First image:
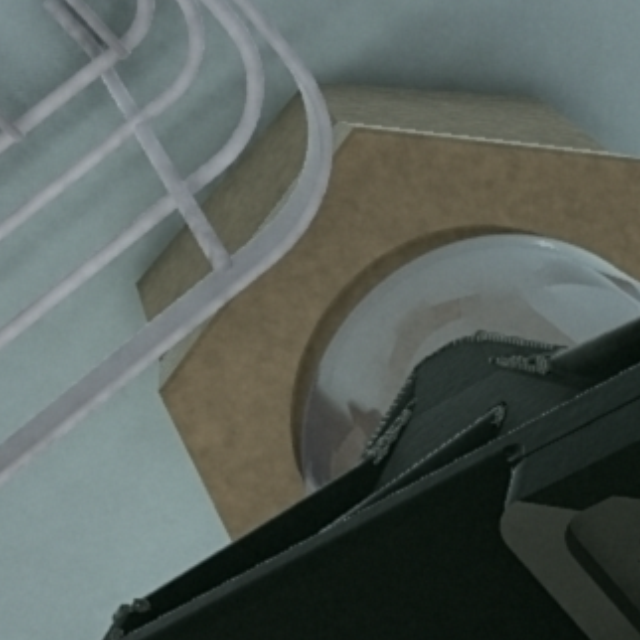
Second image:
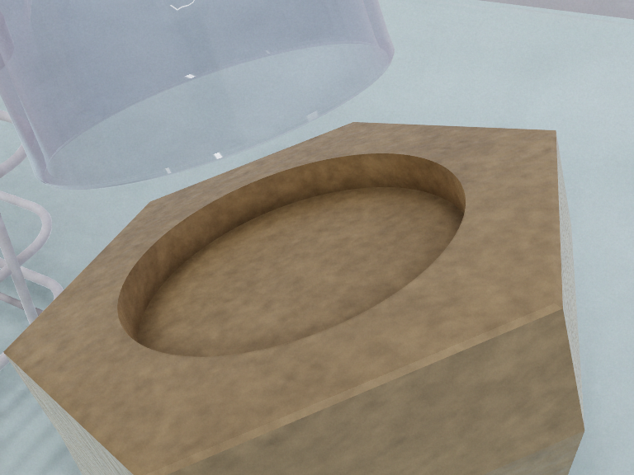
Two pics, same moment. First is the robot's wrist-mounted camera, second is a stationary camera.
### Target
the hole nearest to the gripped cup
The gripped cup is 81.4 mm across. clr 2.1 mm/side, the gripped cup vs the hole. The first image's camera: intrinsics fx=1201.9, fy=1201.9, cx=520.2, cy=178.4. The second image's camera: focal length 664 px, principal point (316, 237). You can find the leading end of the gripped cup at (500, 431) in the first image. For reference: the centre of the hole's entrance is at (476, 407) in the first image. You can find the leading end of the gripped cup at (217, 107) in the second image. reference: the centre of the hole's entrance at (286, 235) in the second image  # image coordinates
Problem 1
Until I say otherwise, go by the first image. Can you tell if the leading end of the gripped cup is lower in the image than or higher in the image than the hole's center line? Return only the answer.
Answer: Higher
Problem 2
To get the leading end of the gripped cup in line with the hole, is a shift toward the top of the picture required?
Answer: No
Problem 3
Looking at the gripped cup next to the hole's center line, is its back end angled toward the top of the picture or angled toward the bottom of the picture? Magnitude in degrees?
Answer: Up, 1°
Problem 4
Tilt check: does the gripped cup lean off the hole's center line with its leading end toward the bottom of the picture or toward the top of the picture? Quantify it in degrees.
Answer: Down, 1°
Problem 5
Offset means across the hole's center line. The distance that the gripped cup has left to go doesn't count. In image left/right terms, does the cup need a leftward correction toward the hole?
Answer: No
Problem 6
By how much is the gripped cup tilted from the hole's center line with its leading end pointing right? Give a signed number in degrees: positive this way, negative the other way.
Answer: -1
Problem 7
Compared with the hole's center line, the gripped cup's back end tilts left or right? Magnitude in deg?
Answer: Right, 1°
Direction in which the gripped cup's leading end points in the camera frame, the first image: [-0.30, -0.07, 0.95]
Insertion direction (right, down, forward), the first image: [-0.27, -0.09, 0.96]
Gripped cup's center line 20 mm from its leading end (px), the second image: (183, 17)
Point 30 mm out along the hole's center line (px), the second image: (241, 121)
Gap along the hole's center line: 34 mm
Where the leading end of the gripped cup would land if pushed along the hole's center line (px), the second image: (268, 235)
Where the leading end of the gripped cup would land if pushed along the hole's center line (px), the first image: (463, 389)
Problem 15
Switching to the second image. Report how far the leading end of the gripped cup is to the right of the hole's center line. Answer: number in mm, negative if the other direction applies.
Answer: -4
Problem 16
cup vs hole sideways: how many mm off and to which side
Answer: 4 mm, left
